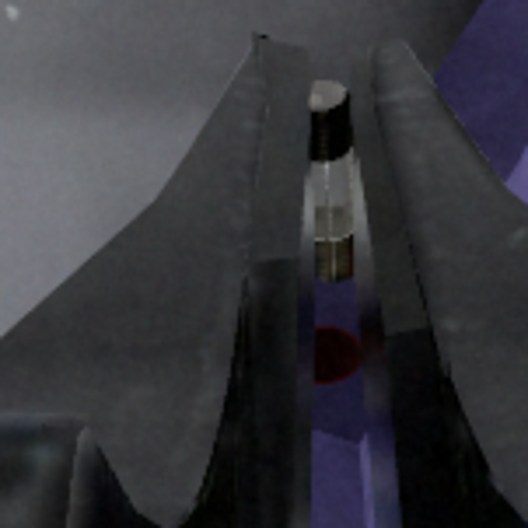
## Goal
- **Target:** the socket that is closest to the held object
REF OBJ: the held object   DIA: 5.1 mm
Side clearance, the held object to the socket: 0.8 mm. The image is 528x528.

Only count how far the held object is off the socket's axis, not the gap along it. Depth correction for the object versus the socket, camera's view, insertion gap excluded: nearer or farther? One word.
nearer
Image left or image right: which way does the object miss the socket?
Image right
